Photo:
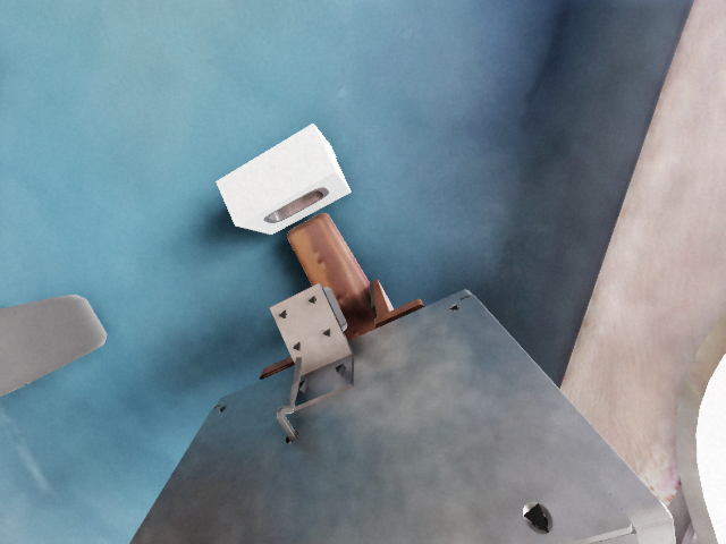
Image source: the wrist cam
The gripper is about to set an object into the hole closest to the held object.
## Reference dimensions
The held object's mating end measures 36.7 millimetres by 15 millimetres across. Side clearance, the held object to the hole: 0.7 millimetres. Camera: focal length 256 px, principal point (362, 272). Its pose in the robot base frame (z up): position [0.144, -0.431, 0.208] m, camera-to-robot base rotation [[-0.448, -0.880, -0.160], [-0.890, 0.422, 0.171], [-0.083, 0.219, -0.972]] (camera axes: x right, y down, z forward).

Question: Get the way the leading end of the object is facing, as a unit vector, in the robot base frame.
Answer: [1.00, 0.02, -0.01]
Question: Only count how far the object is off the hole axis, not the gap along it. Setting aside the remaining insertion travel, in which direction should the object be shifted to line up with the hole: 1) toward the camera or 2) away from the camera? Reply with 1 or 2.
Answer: 1
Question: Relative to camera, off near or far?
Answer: Far
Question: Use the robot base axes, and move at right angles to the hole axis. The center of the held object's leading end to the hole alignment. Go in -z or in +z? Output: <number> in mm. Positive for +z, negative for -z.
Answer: 24.1
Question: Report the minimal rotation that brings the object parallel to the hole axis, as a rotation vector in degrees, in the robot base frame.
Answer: [0, 12, -1]
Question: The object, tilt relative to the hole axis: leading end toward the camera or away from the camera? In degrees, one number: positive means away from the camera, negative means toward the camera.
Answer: -11
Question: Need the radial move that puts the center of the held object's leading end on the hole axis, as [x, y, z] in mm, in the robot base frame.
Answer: [5.5, -6.2, 24.1]
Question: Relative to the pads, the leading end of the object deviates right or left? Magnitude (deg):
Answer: 0°
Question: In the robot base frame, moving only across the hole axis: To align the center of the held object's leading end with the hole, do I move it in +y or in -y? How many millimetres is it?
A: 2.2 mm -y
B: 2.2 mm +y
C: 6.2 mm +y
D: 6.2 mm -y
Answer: D
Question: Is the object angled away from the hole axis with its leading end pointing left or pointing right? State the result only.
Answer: left
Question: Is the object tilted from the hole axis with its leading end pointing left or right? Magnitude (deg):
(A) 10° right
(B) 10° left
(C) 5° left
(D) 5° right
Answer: C
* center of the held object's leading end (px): (305, 221)
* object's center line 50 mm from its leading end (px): (337, 279)
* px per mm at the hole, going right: 1.5
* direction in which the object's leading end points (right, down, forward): [-0.47, -0.87, -0.15]
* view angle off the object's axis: 83°
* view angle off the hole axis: 68°
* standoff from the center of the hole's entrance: 3.2 mm
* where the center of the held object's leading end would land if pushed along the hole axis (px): (304, 217)
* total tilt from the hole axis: 12°
